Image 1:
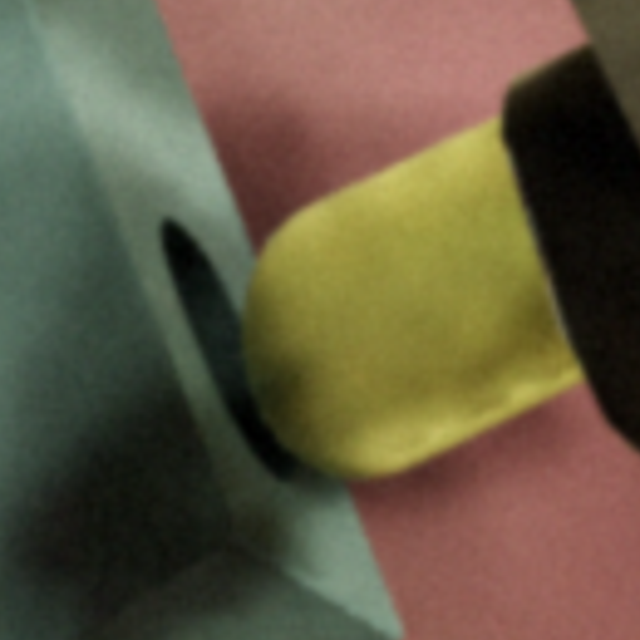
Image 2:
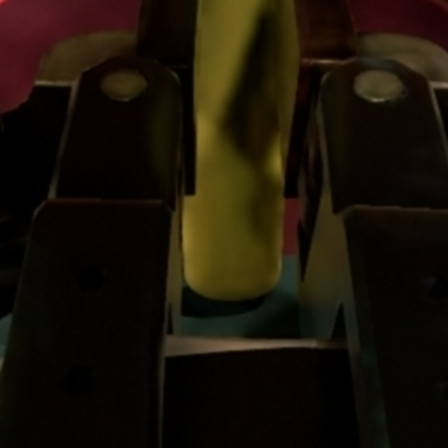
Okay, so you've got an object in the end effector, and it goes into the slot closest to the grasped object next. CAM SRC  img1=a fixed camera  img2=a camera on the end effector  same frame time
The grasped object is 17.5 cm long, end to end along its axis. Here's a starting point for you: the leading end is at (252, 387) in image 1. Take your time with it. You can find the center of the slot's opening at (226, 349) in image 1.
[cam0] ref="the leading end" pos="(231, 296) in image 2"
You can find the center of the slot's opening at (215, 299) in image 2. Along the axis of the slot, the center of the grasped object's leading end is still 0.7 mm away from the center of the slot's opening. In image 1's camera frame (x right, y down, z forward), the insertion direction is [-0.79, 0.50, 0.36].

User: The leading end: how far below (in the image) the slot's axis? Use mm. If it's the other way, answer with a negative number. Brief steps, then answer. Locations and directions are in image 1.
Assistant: Leading end at (252, 387), slot at (226, 349)
Gap along the axis ≈ 0.7 mm
Pushed straight in, it lands at (244, 392)
Its miss has a component of 45.9 px down in the image
Scale that way ≈ 15.11 px/mm
Offset = 45.9 / 15.11 = 3.0 mm
Answer: 3.0

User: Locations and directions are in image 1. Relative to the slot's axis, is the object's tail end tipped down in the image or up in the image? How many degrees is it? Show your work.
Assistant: Leading end at (252, 387)
10 mm back along its center line: (383, 324)
If it were straight, that would be at (375, 309)
The difference has a component of 17.2 px down in the image
At about 15.2 px/mm, that's 17.2 / 15.2 = 1.1 mm
Its tail end leans asin(1.1 / 10) = 6° that way, so its leading end points up in the image
Answer: Down, 6 degrees

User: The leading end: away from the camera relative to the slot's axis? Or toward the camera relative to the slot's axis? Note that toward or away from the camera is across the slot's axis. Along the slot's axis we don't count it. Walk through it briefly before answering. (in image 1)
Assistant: Image 1: leading end at (252, 387), slot at (226, 349)
Image 2: leading end at (231, 296), slot at (215, 299)
Let g be the gap along the axis, d the offset away from image 1's camera, and s the offset downward in image 1
s ≈ 3.0 mm
In image 1 it looks 0.1 mm out along the axis: 0.95 g + 0.3 d = 0.1
In image 2 it looks 0.1 mm out along the axis: 0.61 g + 0.72 d + 0.33 s = 0.1
Solving: g = 0.7 mm, d = -1.8 mm
Answer: Toward
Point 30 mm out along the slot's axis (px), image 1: (595, 113)
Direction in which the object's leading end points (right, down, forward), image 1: [-0.84, 0.40, 0.37]
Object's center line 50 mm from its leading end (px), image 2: (235, 106)
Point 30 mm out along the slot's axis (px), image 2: (199, 203)
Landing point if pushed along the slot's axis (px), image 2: (231, 298)

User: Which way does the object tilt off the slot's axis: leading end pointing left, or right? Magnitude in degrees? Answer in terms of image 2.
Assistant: Left, 6 degrees

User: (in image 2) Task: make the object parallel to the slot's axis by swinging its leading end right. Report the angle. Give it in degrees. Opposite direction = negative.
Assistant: 6
